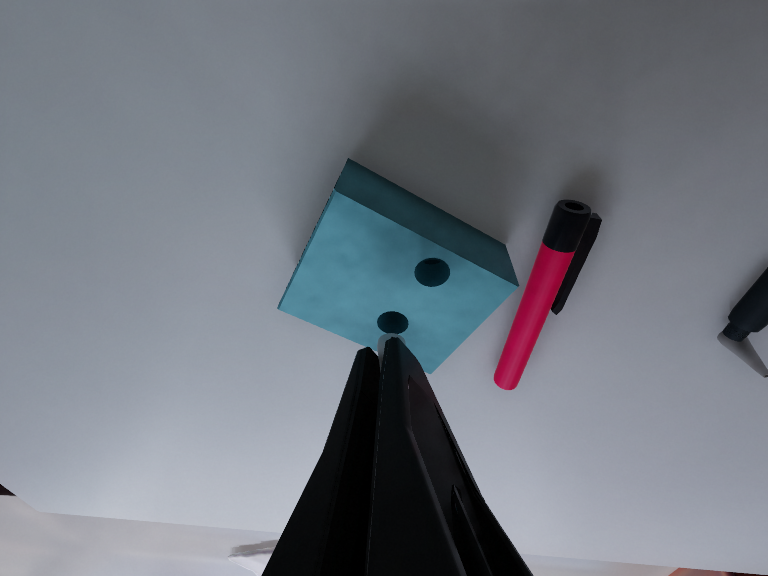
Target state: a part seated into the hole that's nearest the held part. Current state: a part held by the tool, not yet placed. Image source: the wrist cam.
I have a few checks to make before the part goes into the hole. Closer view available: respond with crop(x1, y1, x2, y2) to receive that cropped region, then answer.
crop(340, 240, 460, 360)
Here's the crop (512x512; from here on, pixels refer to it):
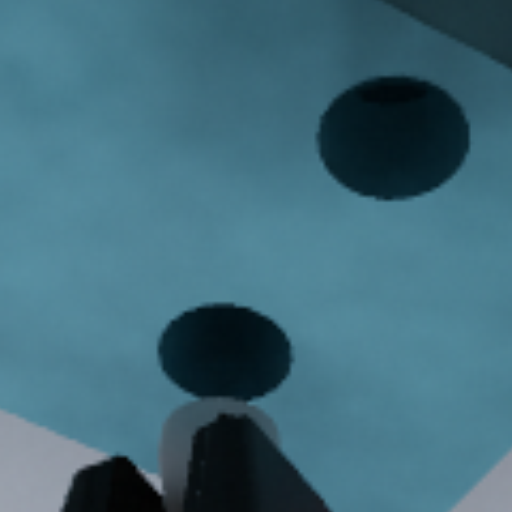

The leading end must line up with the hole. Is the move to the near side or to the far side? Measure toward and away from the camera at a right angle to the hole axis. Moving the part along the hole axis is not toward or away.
far side

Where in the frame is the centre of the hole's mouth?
(225, 354)

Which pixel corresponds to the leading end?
(220, 438)

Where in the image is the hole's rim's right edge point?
(293, 361)

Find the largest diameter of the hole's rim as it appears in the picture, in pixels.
135 px

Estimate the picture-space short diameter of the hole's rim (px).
98 px

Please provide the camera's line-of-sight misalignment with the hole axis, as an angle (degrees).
43 degrees

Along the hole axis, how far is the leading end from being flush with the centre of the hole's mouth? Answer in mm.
13.1 mm

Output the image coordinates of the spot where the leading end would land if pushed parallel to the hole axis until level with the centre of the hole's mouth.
(231, 305)
